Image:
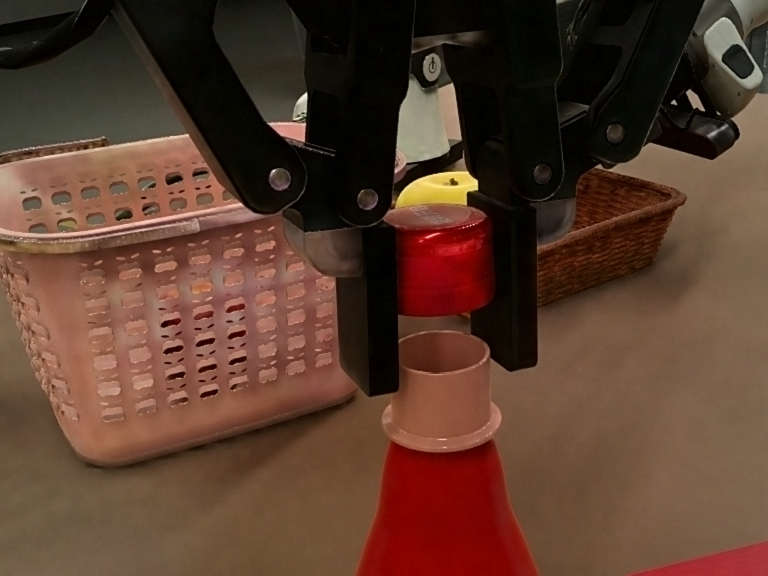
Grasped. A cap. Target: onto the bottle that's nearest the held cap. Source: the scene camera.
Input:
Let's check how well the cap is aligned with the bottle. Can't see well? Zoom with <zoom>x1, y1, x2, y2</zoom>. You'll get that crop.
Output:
<zoom>280, 190, 550, 460</zoom>
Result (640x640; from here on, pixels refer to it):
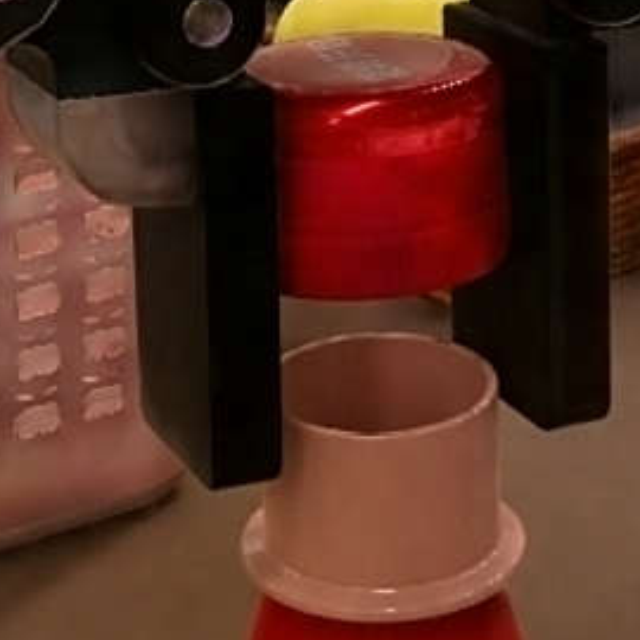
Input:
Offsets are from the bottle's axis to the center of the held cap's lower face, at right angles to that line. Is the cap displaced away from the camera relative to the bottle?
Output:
Yes
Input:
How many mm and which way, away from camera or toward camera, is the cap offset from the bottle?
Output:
2.1 mm away from the camera.
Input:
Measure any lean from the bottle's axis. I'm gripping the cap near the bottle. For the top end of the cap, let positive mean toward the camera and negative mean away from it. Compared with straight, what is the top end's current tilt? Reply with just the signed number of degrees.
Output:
-3.7
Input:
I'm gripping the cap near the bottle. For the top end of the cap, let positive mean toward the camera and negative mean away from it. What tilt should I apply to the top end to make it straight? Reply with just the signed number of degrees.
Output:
3.7
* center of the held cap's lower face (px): (365, 252)
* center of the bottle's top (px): (377, 381)
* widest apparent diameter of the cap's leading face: 290 px
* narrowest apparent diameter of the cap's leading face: 94 px
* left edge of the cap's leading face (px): (220, 259)
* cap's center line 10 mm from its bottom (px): (359, 153)
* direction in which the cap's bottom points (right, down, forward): [0.07, 0.95, 0.31]
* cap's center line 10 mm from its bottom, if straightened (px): (362, 155)
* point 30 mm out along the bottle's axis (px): (370, 90)
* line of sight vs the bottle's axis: 64.6 degrees
